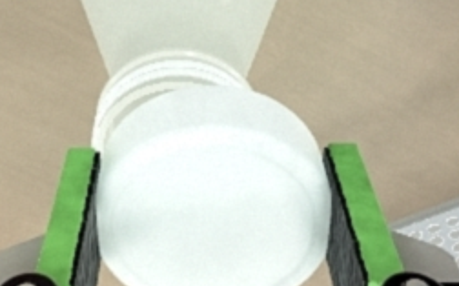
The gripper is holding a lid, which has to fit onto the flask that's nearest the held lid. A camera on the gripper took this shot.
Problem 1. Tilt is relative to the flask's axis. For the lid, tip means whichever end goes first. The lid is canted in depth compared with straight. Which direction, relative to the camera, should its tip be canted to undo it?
Away from the camera

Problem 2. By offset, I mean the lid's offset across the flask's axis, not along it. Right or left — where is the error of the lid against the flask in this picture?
Right

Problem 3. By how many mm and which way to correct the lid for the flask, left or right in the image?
8 mm left

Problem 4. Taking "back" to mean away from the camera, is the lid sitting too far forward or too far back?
too far forward

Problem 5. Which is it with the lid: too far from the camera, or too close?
Too close to the camera, 6 mm.
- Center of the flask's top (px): [178, 154]
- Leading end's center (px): [210, 177]
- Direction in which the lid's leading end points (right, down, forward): [0.02, -0.46, 0.89]
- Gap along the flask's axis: 19 mm
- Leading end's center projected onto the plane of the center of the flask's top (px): [207, 135]
